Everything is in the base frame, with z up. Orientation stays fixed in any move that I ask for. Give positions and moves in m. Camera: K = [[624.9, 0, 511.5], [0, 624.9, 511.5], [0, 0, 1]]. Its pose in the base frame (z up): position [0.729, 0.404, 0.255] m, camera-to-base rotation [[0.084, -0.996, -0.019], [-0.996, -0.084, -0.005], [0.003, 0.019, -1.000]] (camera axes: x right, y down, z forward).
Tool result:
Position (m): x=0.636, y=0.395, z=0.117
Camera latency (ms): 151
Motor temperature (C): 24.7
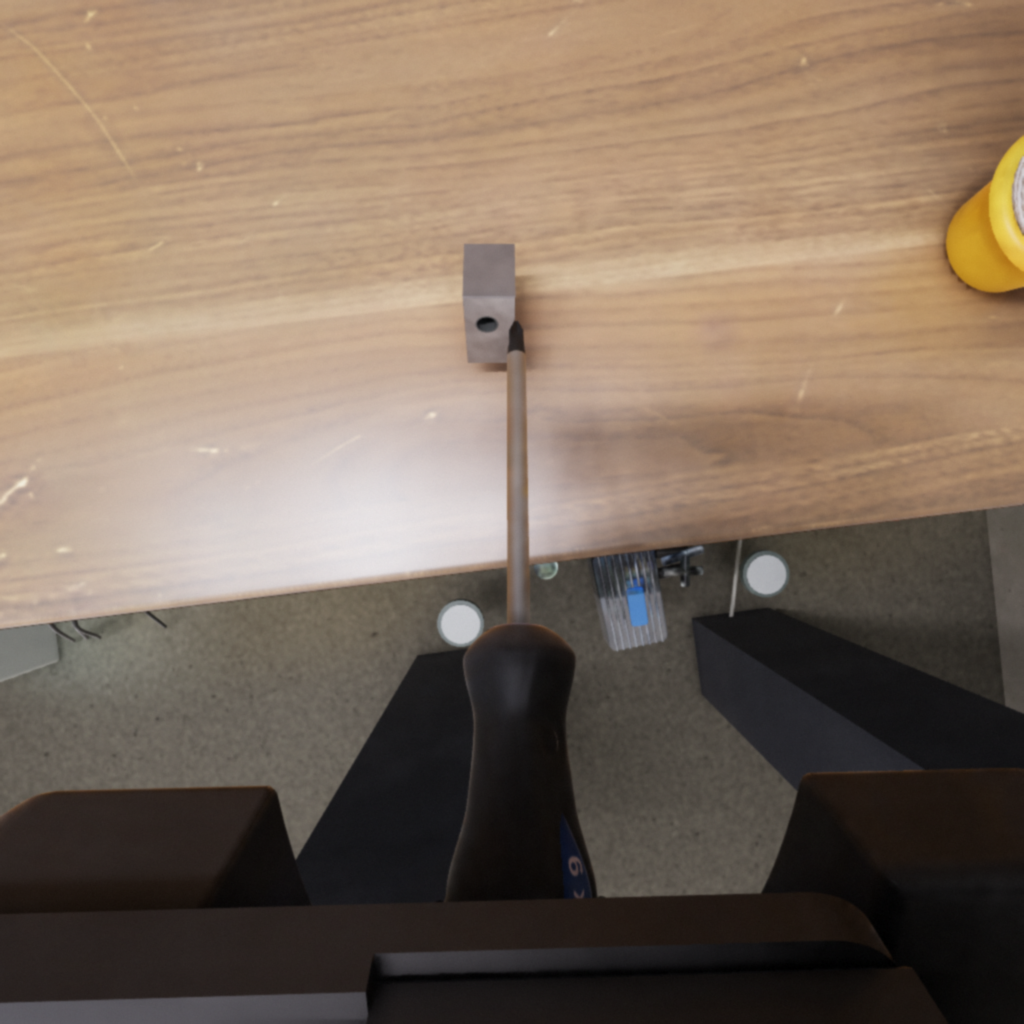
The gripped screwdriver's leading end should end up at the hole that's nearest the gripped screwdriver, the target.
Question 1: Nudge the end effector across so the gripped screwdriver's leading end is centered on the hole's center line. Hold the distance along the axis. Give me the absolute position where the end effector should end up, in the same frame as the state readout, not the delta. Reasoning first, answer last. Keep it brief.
Now at x=0.636, y=0.395, z=0.117
Move by x=-0.003, y=0.009, z=-0.003
x: 0.636 - 0.003 = 0.633
y: 0.395 + 0.009 = 0.404
z: 0.117 - 0.003 = 0.114
So: x=0.633, y=0.404, z=0.114
